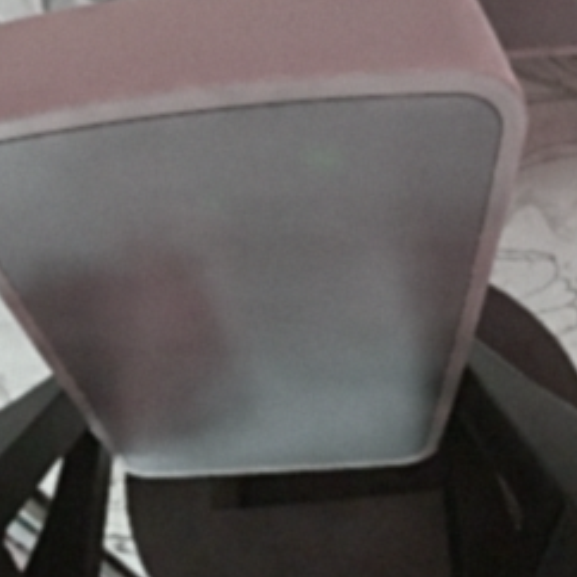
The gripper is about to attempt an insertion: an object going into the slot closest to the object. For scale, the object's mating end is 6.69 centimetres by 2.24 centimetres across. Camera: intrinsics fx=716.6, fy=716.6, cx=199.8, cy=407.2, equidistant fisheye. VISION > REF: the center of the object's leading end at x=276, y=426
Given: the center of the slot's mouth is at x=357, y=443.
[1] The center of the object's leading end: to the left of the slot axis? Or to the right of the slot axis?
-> Left
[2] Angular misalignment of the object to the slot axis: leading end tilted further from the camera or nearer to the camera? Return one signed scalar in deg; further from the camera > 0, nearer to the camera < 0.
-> 4
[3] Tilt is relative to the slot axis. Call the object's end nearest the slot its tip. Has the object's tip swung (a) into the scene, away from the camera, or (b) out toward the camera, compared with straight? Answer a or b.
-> a
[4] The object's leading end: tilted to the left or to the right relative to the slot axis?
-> Left
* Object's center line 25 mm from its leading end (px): x=267, y=370
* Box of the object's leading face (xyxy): [139, 374, 419, 478]
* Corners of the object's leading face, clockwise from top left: x=144, y=390, x=408, y=374, x=419, y=464, x=139, y=478
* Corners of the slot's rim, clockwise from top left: x=212, y=409, x=496, y=377, x=515, y=481, x=210, y=511
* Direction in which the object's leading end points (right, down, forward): [0.17, 0.44, 0.88]
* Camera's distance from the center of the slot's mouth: 17.2 cm
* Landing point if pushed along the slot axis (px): x=289, y=459
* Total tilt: 7°
